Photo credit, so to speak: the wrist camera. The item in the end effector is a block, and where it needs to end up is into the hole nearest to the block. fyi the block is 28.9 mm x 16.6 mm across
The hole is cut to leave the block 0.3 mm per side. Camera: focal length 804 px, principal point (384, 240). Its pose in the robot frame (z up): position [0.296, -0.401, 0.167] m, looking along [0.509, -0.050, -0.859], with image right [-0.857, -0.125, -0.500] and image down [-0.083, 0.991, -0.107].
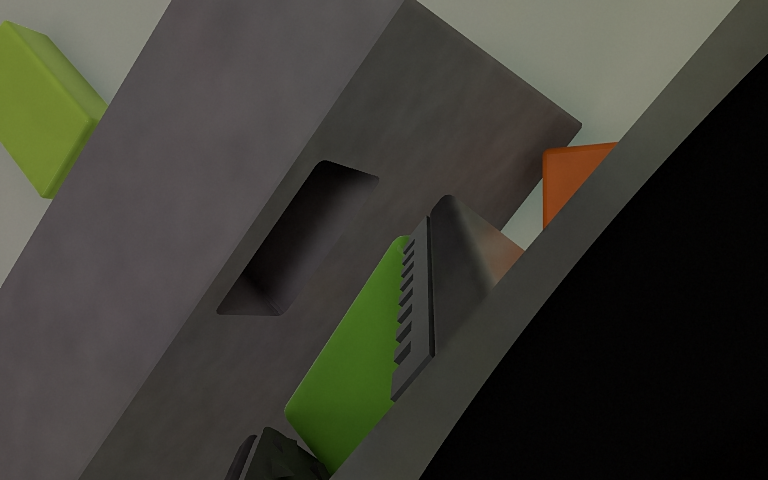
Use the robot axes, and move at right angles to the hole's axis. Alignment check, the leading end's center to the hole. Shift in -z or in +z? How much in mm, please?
-z, 16.1 mm
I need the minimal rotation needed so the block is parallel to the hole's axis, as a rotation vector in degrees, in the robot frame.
[0, 0, 1]
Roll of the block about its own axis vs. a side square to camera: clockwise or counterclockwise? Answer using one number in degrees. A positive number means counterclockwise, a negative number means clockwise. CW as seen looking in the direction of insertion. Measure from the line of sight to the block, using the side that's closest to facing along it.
31
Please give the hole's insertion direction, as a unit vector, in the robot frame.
[0.83, -0.56, 0.00]
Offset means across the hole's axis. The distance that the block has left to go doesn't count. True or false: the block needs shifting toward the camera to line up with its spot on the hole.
False
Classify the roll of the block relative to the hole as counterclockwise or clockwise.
Counterclockwise
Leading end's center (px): (375, 319)
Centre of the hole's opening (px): (300, 244)
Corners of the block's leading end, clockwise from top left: (395, 230), (473, 227), (360, 389), (275, 413)
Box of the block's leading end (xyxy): [275, 227, 473, 413]
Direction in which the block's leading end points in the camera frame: [-0.63, -0.64, 0.45]
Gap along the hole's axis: 25.5 mm
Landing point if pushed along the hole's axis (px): (257, 195)
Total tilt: 1°
